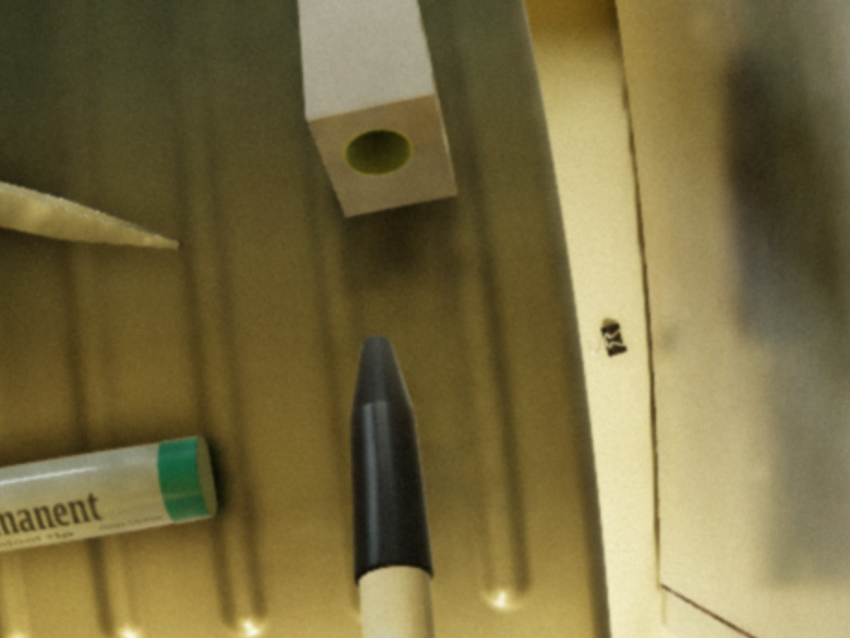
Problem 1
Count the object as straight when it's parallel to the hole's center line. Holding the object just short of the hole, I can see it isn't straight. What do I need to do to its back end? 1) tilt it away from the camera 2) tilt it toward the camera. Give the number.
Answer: 1
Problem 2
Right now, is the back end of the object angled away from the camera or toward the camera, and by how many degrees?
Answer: Toward the camera, 7 degrees
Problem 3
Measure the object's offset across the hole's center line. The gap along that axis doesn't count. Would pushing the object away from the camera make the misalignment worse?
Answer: Yes
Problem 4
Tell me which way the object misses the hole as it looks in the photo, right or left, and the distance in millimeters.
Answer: Left, 3 millimeters
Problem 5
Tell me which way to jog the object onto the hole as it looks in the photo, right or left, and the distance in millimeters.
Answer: Right, 3 millimeters
